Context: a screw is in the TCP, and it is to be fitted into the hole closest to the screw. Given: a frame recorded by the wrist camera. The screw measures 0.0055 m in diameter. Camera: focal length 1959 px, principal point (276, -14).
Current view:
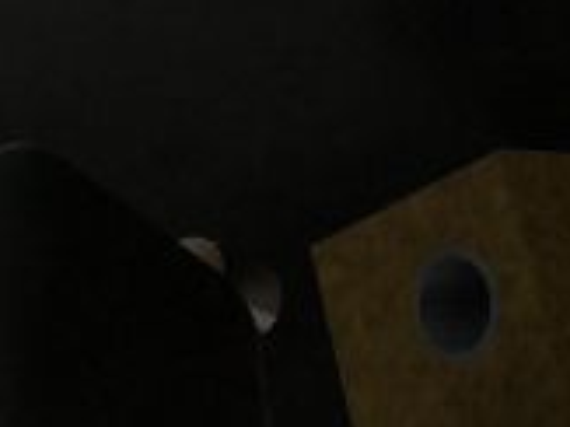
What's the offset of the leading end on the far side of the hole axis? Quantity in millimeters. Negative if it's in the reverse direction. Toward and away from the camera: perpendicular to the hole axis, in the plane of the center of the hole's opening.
0

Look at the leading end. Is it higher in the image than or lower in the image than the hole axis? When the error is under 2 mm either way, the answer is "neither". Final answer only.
neither

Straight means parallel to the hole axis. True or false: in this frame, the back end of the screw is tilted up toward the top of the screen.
True

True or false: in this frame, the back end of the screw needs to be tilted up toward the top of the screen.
False

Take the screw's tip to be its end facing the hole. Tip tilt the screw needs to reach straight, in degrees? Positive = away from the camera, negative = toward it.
-14°

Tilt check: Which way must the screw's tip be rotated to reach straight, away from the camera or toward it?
The tip must be rotated 14° toward the camera.

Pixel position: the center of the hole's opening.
(454, 304)

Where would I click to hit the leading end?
(249, 302)

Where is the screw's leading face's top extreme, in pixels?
(254, 262)

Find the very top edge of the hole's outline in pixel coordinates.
(453, 255)

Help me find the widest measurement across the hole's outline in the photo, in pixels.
98 px

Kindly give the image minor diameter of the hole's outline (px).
71 px

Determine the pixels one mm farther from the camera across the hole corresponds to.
9.9

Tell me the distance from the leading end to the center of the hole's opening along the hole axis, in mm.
21 mm

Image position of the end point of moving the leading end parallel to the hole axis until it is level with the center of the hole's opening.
(457, 300)

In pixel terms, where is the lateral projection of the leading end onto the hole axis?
(247, 307)
